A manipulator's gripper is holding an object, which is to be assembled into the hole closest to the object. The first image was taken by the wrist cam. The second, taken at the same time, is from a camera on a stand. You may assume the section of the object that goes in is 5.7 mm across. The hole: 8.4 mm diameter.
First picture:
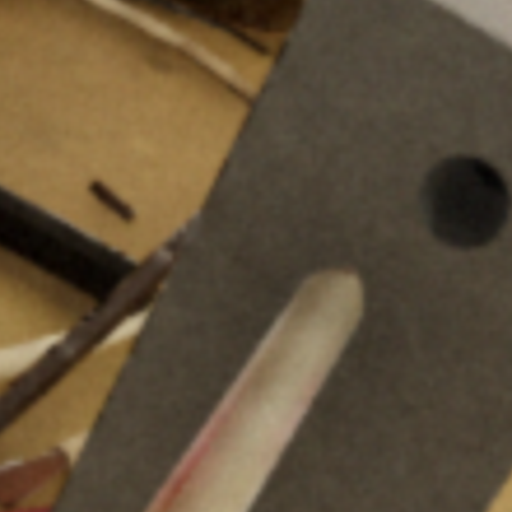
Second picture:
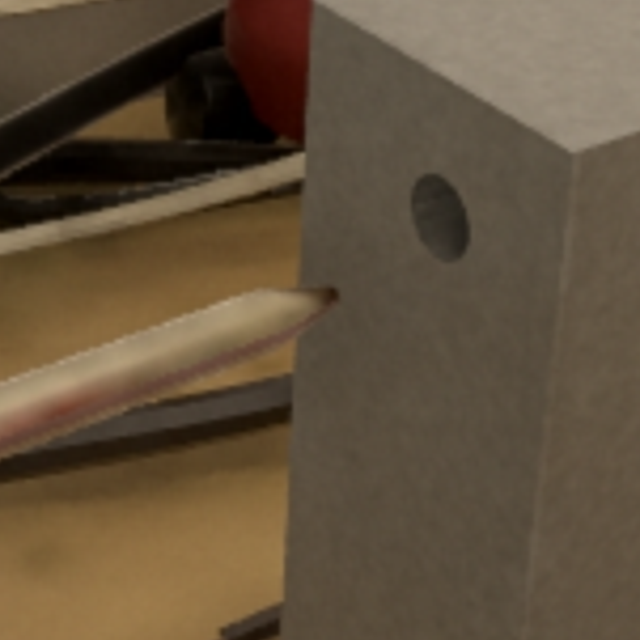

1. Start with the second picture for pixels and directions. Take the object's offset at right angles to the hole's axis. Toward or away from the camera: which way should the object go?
Toward the camera
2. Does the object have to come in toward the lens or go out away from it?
in
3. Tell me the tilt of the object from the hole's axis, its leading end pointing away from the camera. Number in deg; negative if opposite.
5.7
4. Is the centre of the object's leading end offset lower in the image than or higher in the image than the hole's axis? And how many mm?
3.5 mm lower
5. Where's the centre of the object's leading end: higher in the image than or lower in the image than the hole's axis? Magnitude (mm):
3.5 mm lower
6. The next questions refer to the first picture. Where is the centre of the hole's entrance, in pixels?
x=463, y=203
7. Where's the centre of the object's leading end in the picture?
x=348, y=275
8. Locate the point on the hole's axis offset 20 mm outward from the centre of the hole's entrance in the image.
x=403, y=268
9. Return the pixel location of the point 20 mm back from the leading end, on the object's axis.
x=301, y=349
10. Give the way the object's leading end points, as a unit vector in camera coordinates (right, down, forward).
[0.26, -0.44, 0.86]
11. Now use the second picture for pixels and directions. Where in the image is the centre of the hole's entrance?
x=439, y=218
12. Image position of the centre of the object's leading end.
x=333, y=295
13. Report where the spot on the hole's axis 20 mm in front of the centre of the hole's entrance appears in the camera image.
x=258, y=279
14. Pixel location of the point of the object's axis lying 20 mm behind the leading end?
x=158, y=362
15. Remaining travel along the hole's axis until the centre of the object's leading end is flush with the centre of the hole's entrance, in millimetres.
7.9 mm
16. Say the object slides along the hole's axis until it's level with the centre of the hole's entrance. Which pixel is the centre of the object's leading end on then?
x=400, y=272
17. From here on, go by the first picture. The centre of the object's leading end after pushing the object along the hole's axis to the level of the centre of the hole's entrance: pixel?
x=372, y=250
